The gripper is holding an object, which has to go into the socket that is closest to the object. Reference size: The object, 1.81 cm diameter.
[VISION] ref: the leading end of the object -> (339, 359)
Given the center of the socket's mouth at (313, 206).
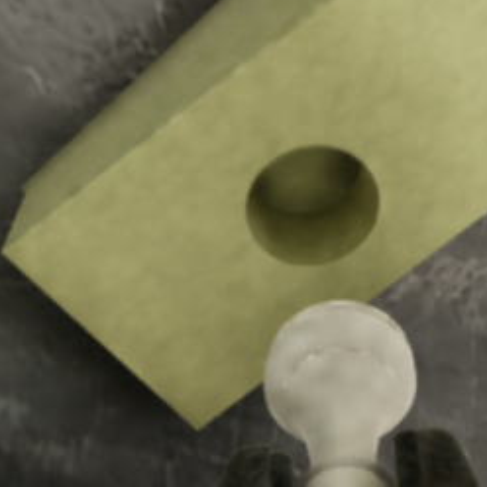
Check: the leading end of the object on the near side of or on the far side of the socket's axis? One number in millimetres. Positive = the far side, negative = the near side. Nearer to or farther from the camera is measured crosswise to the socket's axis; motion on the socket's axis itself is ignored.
2.0
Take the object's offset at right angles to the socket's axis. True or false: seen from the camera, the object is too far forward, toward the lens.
False
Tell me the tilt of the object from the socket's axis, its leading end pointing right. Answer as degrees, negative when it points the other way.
5
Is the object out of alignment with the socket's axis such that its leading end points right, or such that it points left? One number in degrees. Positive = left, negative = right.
-5
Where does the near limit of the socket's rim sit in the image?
(302, 146)
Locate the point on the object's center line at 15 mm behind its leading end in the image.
(342, 451)
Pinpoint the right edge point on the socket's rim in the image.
(378, 193)
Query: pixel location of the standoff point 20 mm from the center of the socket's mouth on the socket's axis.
(326, 279)
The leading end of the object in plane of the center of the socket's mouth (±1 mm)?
no
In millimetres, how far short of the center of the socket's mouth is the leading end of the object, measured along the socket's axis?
34.0 mm
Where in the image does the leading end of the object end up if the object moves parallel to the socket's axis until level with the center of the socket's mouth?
(313, 218)
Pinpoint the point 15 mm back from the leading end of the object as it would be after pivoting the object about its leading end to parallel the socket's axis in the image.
(356, 450)
